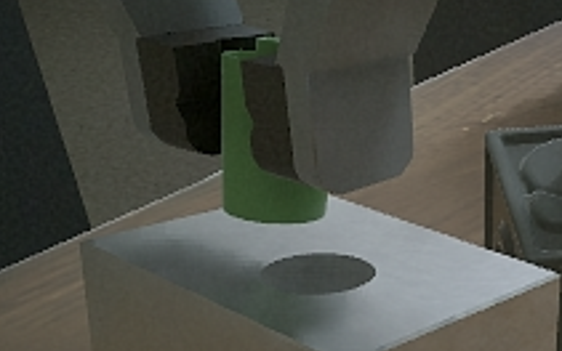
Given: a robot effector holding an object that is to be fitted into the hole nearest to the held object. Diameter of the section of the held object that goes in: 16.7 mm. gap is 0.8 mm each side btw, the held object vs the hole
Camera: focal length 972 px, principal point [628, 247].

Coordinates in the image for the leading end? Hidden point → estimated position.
[275, 211]
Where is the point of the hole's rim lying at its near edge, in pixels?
[320, 294]
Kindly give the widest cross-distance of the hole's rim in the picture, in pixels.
116
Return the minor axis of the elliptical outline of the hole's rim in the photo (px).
41
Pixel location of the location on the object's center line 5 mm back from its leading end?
[276, 181]
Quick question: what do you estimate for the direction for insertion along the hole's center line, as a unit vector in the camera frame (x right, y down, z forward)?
[-0.08, 0.94, 0.34]
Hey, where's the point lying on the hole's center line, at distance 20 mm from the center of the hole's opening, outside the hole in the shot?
[315, 155]
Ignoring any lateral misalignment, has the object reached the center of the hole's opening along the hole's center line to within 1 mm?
no
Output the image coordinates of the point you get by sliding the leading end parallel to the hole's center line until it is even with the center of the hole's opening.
[277, 273]
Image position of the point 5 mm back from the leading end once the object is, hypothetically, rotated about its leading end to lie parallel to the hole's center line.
[273, 181]
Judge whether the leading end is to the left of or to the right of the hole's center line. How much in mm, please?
6 mm left
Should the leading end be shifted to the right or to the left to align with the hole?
right
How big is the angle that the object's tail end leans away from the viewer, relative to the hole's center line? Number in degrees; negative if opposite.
3
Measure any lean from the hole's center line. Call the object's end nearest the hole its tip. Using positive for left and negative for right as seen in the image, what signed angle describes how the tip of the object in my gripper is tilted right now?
5°
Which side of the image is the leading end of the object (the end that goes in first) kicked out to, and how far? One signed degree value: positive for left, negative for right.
5°
